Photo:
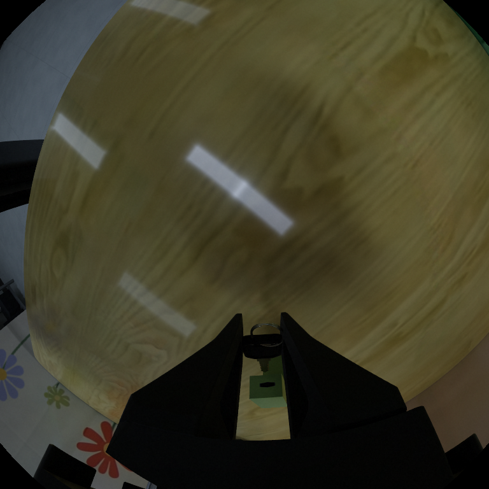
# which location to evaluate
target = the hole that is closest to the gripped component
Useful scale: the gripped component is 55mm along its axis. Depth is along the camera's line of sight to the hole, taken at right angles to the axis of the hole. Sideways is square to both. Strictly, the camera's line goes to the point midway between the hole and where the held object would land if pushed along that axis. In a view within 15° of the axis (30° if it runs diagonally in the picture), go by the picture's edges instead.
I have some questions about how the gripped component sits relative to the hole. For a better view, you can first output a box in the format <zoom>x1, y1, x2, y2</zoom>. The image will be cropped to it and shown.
<zoom>210, 310, 310, 410</zoom>
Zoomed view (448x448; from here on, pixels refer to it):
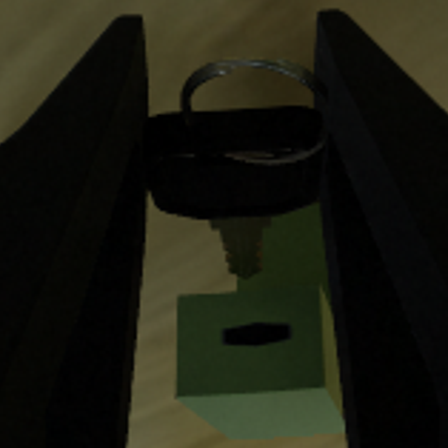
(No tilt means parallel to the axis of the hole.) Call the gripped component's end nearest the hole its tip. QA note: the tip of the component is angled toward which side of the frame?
Left
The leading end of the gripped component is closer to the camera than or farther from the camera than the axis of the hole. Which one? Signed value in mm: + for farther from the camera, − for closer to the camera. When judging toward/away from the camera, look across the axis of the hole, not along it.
+8.2
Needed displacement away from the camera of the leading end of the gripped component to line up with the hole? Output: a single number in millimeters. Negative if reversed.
-8.2
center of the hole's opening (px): (256, 334)
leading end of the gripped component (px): (245, 274)
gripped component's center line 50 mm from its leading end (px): (227, 96)
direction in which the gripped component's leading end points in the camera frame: [0.11, 0.83, 0.55]
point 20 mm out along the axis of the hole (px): (230, 297)
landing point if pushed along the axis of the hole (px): (249, 280)
